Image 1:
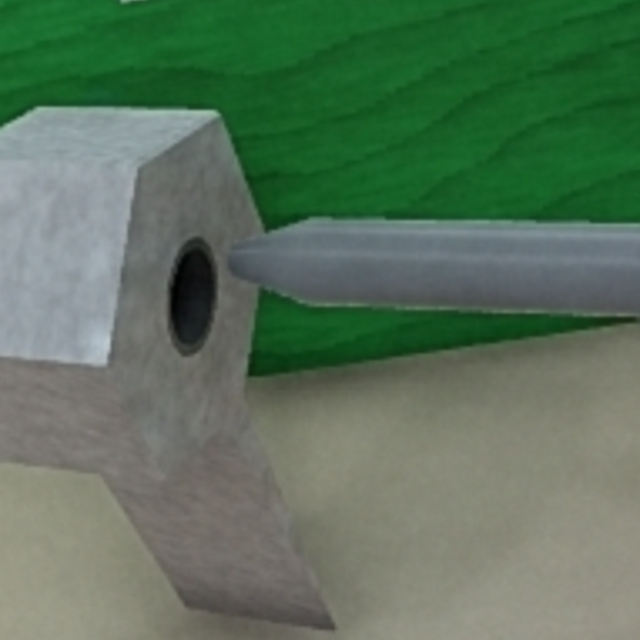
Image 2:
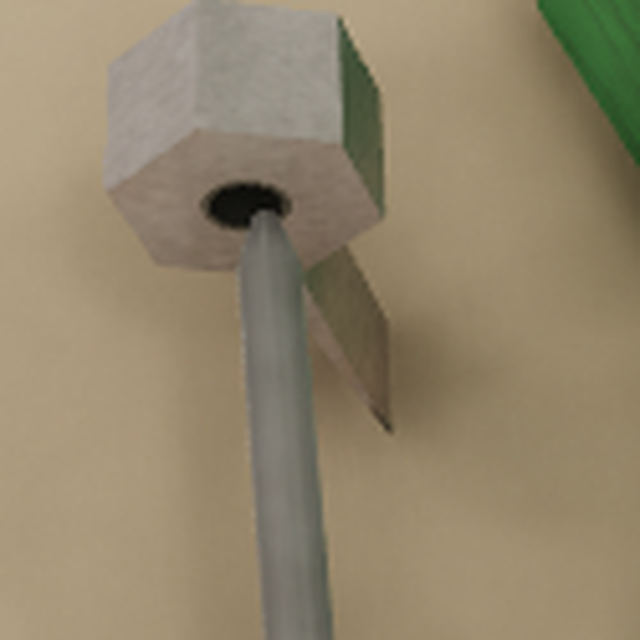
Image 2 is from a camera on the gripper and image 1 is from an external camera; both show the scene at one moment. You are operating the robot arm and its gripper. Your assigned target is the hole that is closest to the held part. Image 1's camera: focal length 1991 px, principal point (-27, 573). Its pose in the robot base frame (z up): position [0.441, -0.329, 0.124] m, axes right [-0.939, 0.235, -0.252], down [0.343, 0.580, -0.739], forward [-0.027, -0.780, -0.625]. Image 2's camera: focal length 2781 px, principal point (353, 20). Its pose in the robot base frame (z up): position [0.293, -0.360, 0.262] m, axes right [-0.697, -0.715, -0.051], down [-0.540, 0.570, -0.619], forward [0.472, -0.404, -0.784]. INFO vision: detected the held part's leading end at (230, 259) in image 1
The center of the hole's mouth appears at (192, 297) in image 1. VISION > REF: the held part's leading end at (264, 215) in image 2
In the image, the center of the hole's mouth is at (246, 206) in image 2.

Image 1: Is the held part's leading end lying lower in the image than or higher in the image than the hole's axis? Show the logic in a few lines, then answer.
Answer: Leading end at (230, 259), hole at (192, 297)
Gap along the axis ≈ 2.6 mm
Pushed straight in, it lands at (197, 257)
Its miss has a component of 39.8 px toward the top of the picture
Scale that way ≈ 13.96 px/mm
Offset = 39.8 / 13.96 = 2.9 mm
Final answer: Higher
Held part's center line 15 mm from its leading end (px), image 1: (437, 265)
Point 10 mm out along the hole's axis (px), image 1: (322, 306)
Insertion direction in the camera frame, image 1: [-0.85, -0.14, 0.51]
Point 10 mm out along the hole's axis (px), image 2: (247, 295)
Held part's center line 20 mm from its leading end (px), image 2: (279, 399)
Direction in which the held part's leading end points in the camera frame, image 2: [-0.09, -0.78, 0.62]
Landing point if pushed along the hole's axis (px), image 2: (264, 192)
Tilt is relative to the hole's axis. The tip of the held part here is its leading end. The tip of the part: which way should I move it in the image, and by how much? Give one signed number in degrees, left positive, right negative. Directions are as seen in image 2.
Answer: -3°
